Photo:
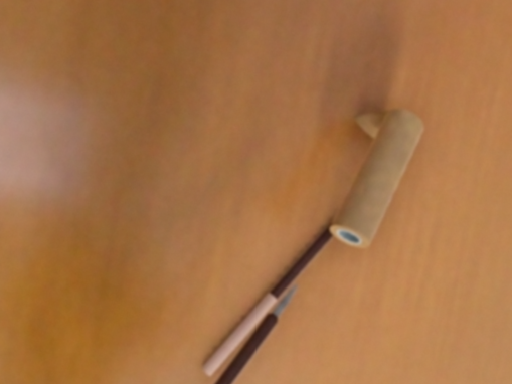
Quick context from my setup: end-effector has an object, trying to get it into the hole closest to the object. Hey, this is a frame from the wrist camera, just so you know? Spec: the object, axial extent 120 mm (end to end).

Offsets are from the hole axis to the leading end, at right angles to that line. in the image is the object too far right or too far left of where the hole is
too far left
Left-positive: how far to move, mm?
-7.5 mm
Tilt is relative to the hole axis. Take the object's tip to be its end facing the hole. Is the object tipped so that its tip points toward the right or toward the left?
Its tip points toward the right.
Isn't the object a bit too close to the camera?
Yes
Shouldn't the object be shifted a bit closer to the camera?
No
